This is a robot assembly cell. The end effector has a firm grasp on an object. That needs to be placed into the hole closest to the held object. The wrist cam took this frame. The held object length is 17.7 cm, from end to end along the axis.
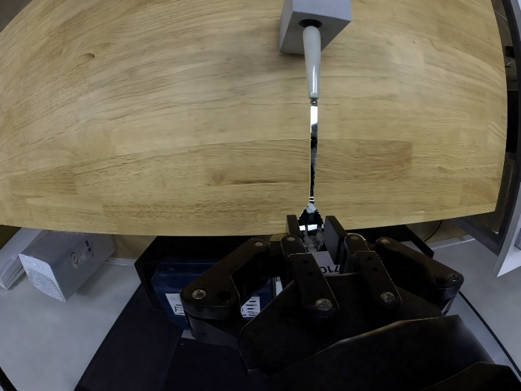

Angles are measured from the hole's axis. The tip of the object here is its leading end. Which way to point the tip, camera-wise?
Toward the camera.
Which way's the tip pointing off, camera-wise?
Away from the camera.
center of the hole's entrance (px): x=310, y=23
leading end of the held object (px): x=311, y=26
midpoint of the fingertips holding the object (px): x=309, y=227
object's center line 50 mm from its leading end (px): x=313, y=84
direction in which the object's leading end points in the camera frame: [0.01, -0.98, -0.22]
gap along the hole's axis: 4 mm
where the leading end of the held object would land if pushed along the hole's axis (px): x=311, y=23
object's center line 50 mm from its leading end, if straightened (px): x=310, y=85
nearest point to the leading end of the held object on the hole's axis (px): x=310, y=27
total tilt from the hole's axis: 6°
